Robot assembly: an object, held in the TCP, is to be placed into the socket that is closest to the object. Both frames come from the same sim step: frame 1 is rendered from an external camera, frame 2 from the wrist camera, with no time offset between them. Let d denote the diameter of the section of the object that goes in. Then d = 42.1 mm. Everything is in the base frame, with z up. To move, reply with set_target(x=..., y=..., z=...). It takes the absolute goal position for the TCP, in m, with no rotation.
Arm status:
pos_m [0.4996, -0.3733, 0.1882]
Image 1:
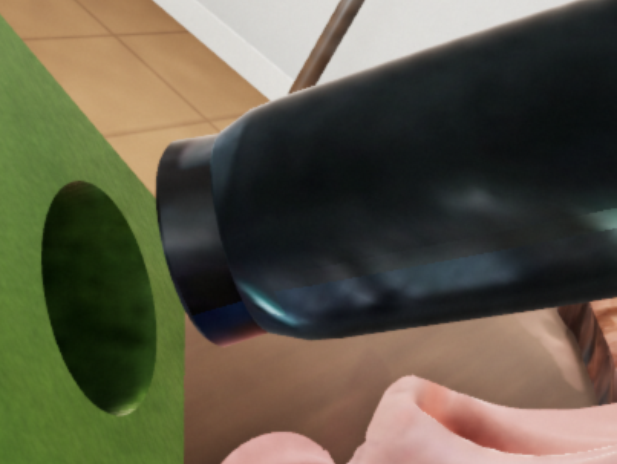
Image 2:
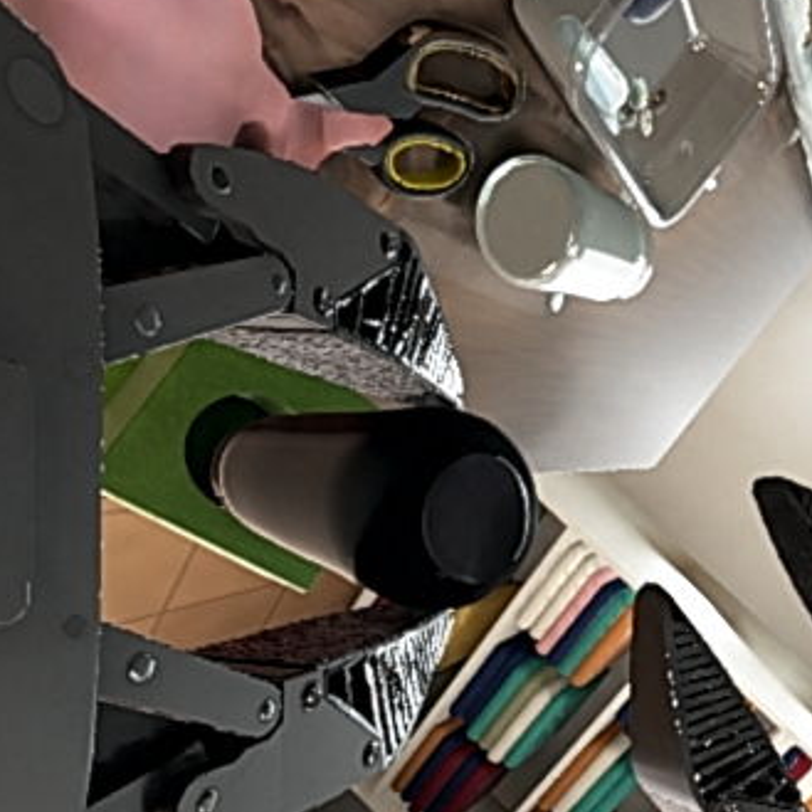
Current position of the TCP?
[0.4996, -0.3733, 0.1882]
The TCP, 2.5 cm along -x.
set_target(x=0.4746, y=-0.3733, z=0.1882)
